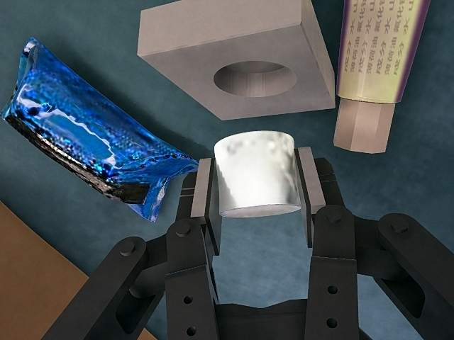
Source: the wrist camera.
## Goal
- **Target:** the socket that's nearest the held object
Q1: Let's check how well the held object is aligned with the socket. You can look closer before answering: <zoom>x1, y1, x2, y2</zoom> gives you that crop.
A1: <zoom>140, 30, 380, 270</zoom>
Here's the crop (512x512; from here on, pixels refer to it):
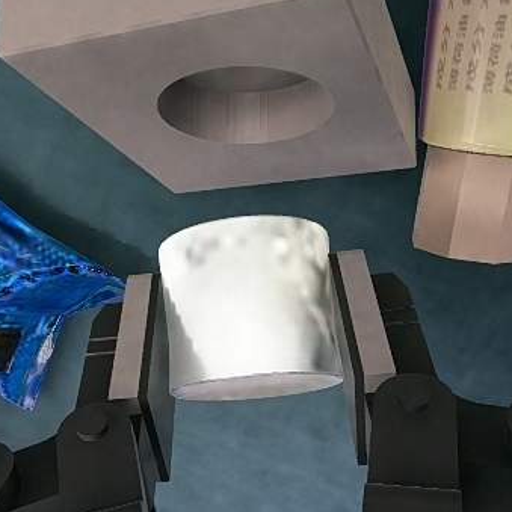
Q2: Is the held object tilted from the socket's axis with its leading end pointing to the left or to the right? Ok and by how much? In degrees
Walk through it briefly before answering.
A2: Leading end at [242, 243]
20 mm back along its center line: [251, 339]
If it were straight, that would be at [240, 340]
The difference has a component of 11.3 px to the right
At about 5.05 px/mm, that's 11.3 / 5.05 = 2.2 mm
Its tail end leans asin(2.2 / 20) = 6° that way, so its leading end points to the left
Answer: Left, 6 degrees
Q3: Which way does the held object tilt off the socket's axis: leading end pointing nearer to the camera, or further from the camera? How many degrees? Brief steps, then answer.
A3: If it were straight, the held object would be seen about 74° from end-on
It's seen about 72° from end-on
Its tail end leans 74 - 72 = 2° nearer to the camera, so its leading end points further from the camera
Answer: Further, 2 degrees
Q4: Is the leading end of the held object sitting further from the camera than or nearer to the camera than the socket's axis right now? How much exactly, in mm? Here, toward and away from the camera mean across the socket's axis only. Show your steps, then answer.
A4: Leading end at [242, 243], socket at [244, 109]
Gap along the axis ≈ 26.8 mm
Pushed straight in, it lands at [245, 121]
Its miss has a component of 12.4 px further from the camera
Scale that way ≈ 2.05 px/mm
Offset = 12.4 / 2.05 = 6.0 mm
Answer: Further, 6.0 mm
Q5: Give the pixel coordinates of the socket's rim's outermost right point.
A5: [333, 109]
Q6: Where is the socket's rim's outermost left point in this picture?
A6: [157, 108]
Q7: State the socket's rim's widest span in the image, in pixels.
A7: 178 px
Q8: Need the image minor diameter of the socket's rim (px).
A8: 77 px
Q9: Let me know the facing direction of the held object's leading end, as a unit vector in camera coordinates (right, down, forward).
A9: [-0.07, -0.97, 0.24]
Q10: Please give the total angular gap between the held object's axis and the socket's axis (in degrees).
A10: 7 degrees
